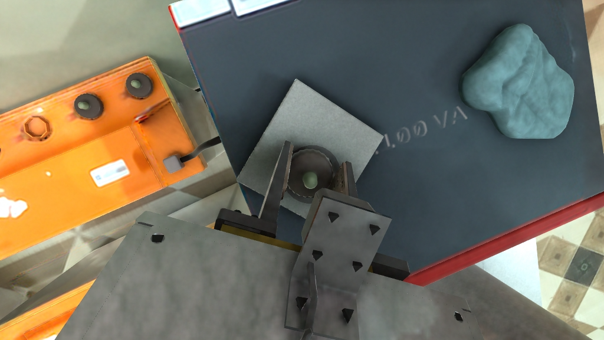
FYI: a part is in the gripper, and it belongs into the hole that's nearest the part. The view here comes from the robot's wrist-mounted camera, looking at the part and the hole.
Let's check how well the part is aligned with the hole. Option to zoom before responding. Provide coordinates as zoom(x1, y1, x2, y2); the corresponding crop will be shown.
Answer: zoom(240, 120, 350, 230)
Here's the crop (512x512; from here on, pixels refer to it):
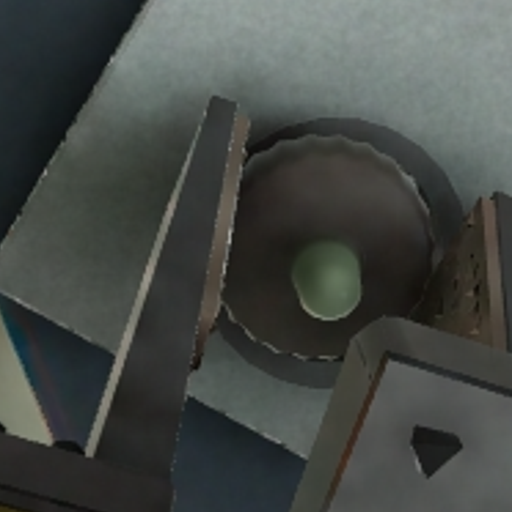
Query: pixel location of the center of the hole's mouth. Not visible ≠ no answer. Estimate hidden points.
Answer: (334, 255)
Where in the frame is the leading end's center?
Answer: (318, 239)
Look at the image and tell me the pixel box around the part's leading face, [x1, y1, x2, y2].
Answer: [207, 132, 429, 340]
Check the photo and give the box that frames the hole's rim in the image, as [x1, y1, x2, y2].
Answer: [224, 145, 442, 362]
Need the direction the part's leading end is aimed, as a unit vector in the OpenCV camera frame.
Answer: [-0.05, -0.34, 0.94]
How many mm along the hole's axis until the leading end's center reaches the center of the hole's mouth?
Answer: Can't tell exactly when looking along the axis: probably 0 to 20 mm. A look from the side would help.
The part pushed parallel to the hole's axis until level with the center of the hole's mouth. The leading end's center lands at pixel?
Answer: (313, 234)
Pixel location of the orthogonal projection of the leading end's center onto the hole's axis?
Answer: (339, 260)
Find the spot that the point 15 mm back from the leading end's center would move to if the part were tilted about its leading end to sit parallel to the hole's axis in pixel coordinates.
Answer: (335, 254)
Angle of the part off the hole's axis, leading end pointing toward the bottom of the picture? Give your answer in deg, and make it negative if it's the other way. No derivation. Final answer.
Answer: -11
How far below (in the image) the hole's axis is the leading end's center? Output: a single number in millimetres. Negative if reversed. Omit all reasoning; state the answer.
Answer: -4
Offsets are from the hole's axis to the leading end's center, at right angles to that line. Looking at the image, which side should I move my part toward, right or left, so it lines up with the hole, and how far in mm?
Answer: Right, 3 mm
